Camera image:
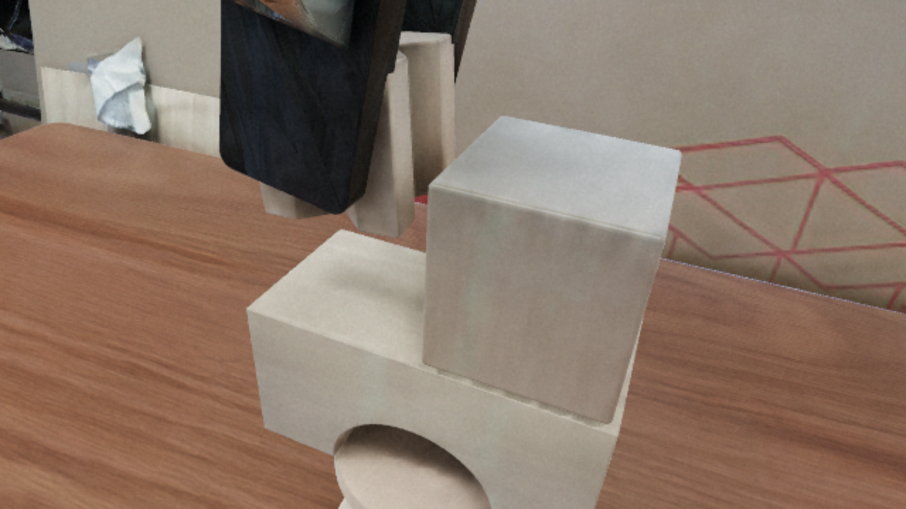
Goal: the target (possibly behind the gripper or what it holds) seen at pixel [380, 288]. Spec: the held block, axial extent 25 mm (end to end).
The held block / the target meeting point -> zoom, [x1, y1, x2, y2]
[160, 40, 600, 480]
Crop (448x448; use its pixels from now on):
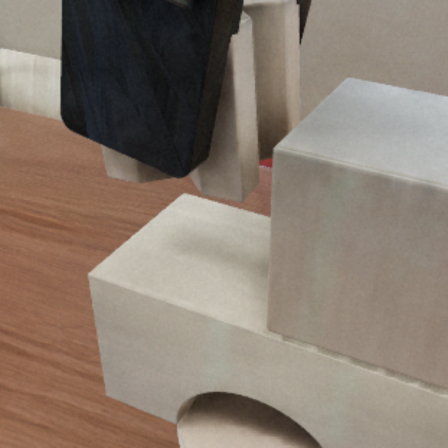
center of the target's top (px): x=224, y=253
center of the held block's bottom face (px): x=210, y=158
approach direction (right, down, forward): [-0.07, 0.83, 0.55]
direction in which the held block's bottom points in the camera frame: [0.01, 0.86, 0.51]
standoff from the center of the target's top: 14.6 mm
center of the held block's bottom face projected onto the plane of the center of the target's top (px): x=211, y=231
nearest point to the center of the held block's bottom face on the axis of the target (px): x=223, y=179
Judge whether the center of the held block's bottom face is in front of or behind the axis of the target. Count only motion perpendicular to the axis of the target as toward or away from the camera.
behind
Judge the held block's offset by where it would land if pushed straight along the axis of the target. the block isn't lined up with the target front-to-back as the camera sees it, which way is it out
back, away from the camera
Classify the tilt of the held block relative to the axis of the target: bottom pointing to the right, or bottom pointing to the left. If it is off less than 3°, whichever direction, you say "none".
right
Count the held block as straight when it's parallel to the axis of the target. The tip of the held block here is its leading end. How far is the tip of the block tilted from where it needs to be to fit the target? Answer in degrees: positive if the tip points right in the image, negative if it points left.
+4°
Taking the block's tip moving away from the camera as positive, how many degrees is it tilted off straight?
-3°
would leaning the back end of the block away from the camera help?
no
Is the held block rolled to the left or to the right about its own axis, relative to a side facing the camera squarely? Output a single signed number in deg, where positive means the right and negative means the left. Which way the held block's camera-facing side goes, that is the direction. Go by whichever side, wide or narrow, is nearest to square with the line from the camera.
-31
